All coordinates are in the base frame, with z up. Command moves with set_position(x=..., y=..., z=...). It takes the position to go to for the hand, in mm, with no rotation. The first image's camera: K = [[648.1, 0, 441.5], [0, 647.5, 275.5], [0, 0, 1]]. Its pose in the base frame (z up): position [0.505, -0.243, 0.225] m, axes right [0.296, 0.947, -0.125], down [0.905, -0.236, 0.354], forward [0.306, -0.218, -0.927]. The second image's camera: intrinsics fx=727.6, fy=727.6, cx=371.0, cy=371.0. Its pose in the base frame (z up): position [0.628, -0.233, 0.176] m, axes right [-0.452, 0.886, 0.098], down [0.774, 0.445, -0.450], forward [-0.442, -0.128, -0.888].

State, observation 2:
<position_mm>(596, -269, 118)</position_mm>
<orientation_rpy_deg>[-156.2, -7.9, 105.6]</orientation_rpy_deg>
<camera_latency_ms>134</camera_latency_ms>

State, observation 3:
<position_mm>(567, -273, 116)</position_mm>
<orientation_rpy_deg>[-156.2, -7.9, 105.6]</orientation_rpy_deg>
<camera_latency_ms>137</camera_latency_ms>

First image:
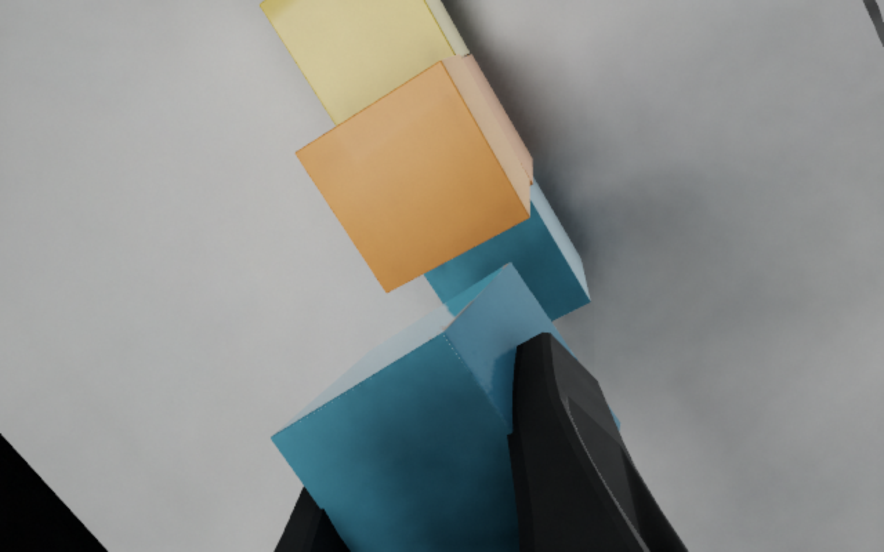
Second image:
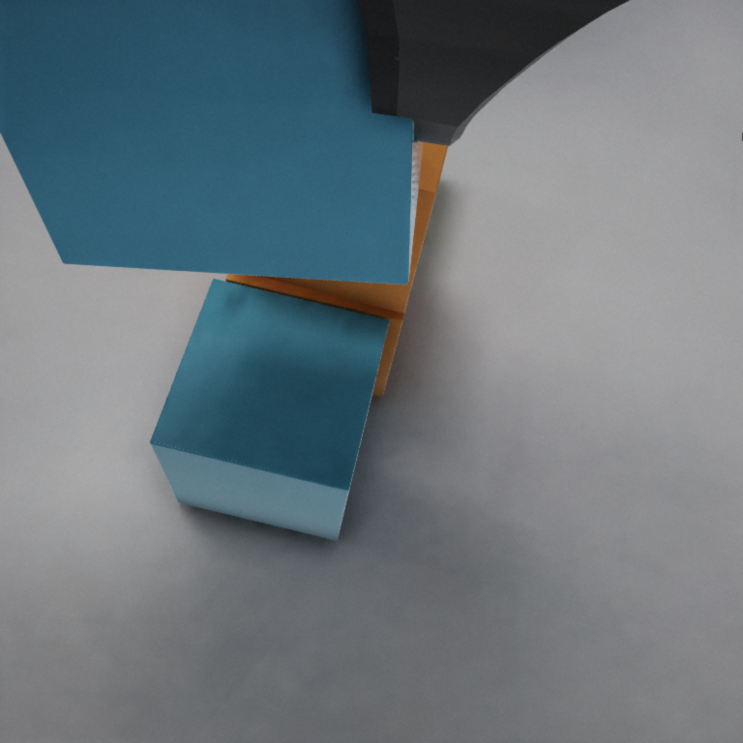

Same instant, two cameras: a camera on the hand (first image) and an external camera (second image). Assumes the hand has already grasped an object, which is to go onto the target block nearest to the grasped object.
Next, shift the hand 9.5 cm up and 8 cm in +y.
set_position(x=567, y=-193, z=211)

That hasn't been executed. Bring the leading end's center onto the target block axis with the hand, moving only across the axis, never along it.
set_position(x=567, y=-273, z=116)

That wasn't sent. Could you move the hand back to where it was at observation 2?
set_position(x=596, y=-269, z=118)

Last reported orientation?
[-156.2, -7.9, 105.6]
